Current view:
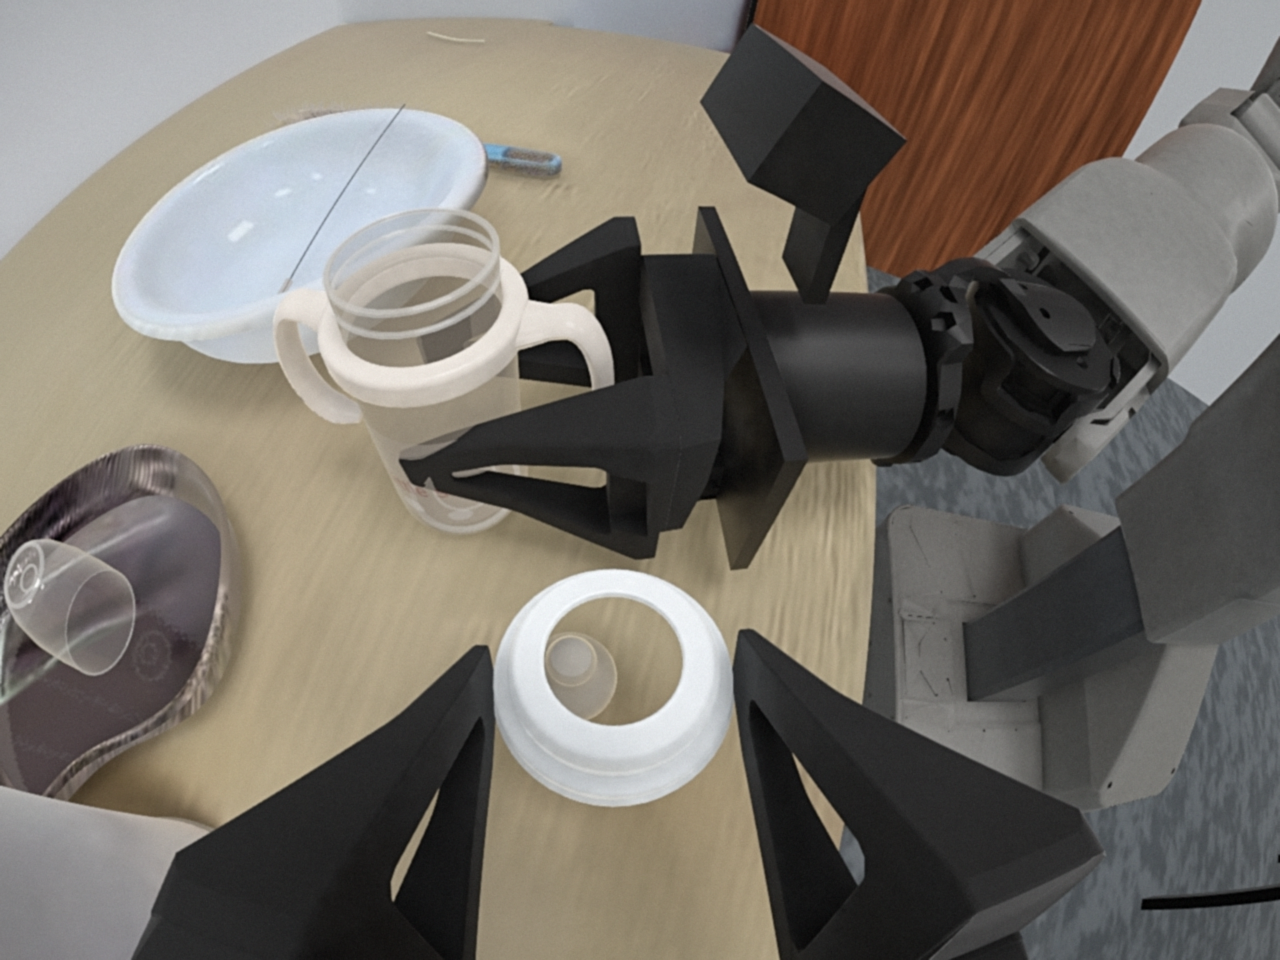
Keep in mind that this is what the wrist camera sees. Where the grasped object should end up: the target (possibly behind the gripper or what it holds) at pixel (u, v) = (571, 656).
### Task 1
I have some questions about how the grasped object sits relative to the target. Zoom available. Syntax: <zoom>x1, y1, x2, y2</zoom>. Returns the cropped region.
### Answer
<zoom>400, 480, 780, 860</zoom>
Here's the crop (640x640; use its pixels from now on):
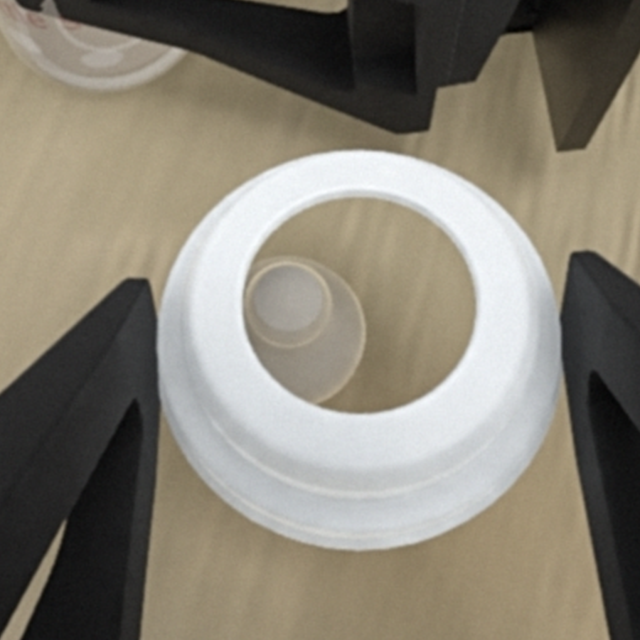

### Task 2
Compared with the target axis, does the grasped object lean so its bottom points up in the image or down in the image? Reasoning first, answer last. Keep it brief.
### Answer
Bottom at [359, 351]
20 mm back along its center line: [359, 307]
If it were straight, that would be at [372, 319]
The difference has a component of 11.7 px up in the image
At about 8.89 px/mm, that's 11.7 / 8.89 = 1.3 mm
Its top leans asin(1.3 / 20) = 4° that way, so its bottom points down in the image
Final answer: down

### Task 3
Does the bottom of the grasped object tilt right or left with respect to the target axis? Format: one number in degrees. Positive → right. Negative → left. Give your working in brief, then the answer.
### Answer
Bottom at [359, 351]
20 mm back along its center line: [359, 307]
If it were straight, that would be at [372, 319]
The difference has a component of 12.4 px left
At about 9.25 px/mm, that's 12.4 / 9.25 = 1.3 mm
Its top leans asin(1.3 / 20) = 4° that way, so its bottom points right
Final answer: +4

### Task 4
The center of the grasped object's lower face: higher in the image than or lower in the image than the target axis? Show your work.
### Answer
Bottom at [359, 351], target at [288, 296]
Gap along the axis ≈ 7.7 mm
Pushed straight on, it lands at [354, 361]
Its miss has a component of 61.6 px down in the image
Scale that way ≈ 7.04 px/mm
Offset = 61.6 / 7.04 = 8.8 mm
Final answer: lower
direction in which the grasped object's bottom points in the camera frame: [-0.05, 0.58, 0.81]
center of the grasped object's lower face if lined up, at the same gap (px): [288, 283]
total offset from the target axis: 12.8 mm
